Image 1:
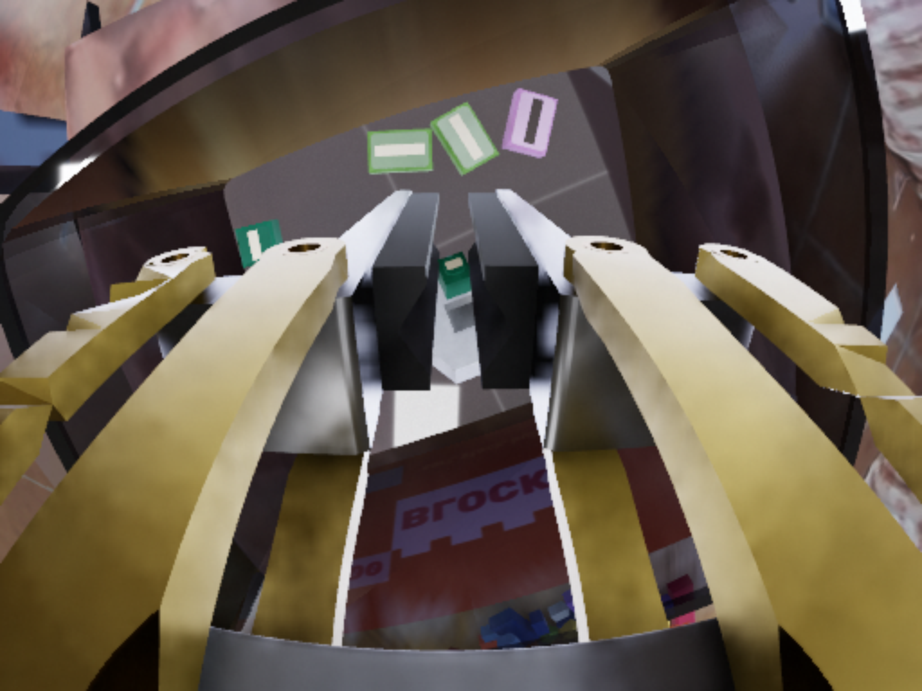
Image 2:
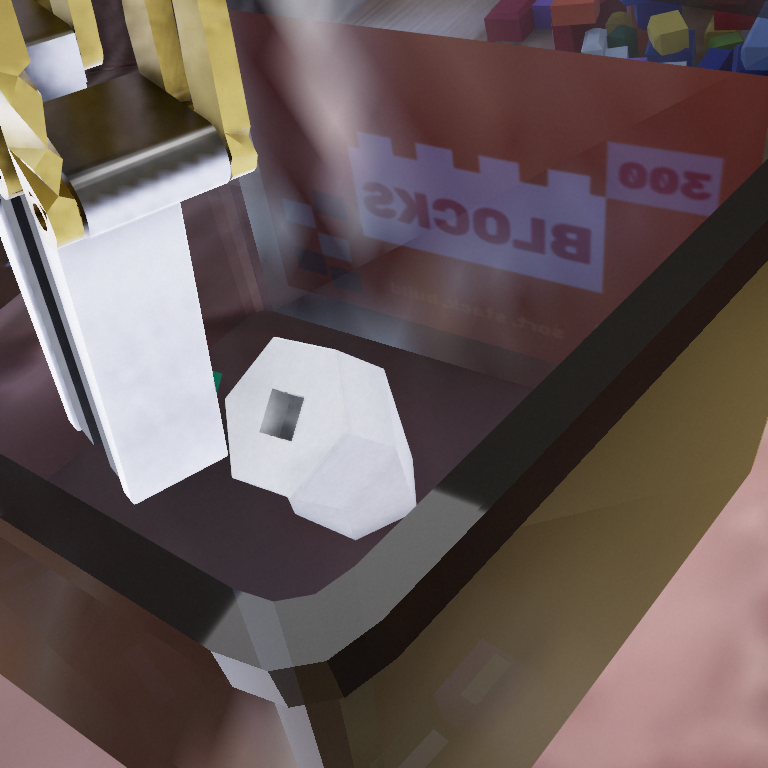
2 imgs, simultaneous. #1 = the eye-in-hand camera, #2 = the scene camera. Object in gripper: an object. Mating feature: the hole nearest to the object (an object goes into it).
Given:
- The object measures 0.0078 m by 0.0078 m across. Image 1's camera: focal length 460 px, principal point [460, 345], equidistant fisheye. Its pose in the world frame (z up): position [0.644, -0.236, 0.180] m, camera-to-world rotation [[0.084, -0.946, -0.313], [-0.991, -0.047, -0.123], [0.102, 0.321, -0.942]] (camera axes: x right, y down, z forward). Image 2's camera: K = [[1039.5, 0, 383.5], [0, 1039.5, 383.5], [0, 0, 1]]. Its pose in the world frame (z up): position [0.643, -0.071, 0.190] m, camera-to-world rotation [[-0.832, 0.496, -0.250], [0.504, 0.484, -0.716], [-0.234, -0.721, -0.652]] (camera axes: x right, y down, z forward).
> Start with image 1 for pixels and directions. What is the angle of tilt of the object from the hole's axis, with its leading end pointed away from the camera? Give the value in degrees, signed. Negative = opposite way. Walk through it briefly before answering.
Leading end at [454, 283]
10 mm back along its center line: [454, 267]
If it were straight, that would be at [453, 267]
The difference has a component of 0.7 px away from the camera
At about 3.38 px/mm, that's 0.7 / 3.38 = 0.2 mm
Its tail end leans asin(0.2 / 10) = 1° that way, so its leading end points towards the camera
Answer: -1

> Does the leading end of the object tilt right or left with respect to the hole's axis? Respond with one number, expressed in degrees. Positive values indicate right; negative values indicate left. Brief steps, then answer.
Leading end at [454, 283]
10 mm back along its center line: [454, 267]
If it were straight, that would be at [453, 267]
The difference has a component of 0.7 px right
At about 3.8 px/mm, that's 0.7 / 3.8 = 0.2 mm
Its tail end leans asin(0.2 / 10) = 1° that way, so its leading end points left
Answer: -1

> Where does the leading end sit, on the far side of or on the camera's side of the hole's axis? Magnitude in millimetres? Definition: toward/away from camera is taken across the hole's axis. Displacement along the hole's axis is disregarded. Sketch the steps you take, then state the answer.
Image 1: leading end at [454, 283], hole at [464, 313]
Image 2: leading end at [205, 388], hole at [281, 414]
Let g be the gap along the axis, d the offset away from image 1's camera, and s the offset to the right in image 1
s ≈ -2.5 mm
In image 1 it looks 8.5 mm out along the axis: 0.36 g + 0.93 d + 0.02 s = 8.5
In image 2 it looks 17.2 mm out along the axis: 0.69 g + 0.22 d + 0.69 s = 17.2
Solving: g = 27.9 mm, d = -1.6 mm
Answer: 1.6 mm to the camera's side

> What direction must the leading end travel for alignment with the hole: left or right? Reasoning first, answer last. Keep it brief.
Leading end at [454, 283], hole at [464, 313]
Gap along the axis ≈ 27.7 mm
Pushed straight in, it lands at [457, 317]
Its miss has a component of 7.3 px left
Scale that way ≈ 2.95 px/mm
Offset = 7.3 / 2.95 = 2.5 mm
Answer: Right
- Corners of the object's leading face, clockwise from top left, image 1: [436, 276], [462, 267], [472, 290], [446, 300]
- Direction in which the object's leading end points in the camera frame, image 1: [0.00, 0.31, 0.95]
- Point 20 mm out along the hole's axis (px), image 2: [221, 396]
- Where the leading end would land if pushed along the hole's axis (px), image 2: [290, 414]
